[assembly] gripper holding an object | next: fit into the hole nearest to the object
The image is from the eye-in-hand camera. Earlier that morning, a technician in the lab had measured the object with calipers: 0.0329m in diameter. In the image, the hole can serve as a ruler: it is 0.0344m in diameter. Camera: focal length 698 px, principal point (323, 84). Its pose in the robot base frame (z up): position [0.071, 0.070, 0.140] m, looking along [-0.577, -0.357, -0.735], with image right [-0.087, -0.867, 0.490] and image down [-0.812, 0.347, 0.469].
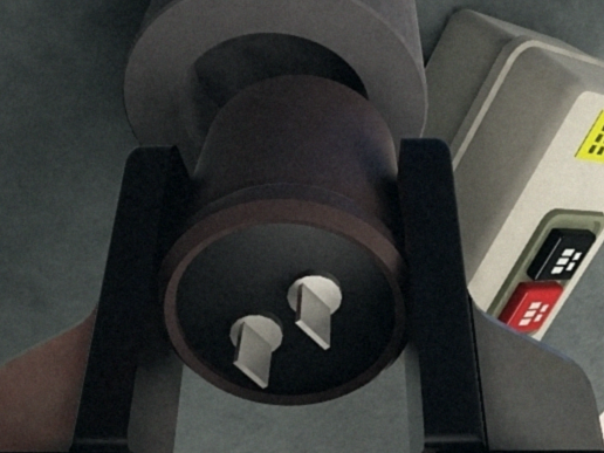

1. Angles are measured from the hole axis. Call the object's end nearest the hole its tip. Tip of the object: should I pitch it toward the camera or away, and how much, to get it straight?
Toward, 13°
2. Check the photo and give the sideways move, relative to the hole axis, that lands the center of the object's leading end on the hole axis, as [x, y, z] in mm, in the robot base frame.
[4.2, 4.0, -2.3]
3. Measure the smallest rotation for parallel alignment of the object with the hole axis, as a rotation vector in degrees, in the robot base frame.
[-2, -11, 7]
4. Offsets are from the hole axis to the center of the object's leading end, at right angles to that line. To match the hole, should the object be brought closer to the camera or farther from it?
Closer
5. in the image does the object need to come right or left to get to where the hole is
left
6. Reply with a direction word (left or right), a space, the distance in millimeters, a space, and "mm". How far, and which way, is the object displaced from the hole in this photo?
right 5.4 mm
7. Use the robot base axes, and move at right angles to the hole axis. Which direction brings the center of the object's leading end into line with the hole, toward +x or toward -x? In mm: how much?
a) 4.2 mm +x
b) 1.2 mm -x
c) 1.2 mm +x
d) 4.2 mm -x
a
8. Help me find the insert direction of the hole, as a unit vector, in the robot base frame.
[0.03, -0.52, -0.85]
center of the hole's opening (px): (274, 113)
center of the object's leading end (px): (300, 157)
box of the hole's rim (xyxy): [178, 32, 370, 180]
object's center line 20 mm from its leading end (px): (293, 226)
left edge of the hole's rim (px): (178, 102)
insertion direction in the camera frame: [0.03, -0.61, 0.79]
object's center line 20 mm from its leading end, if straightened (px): (292, 248)
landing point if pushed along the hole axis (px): (302, 129)
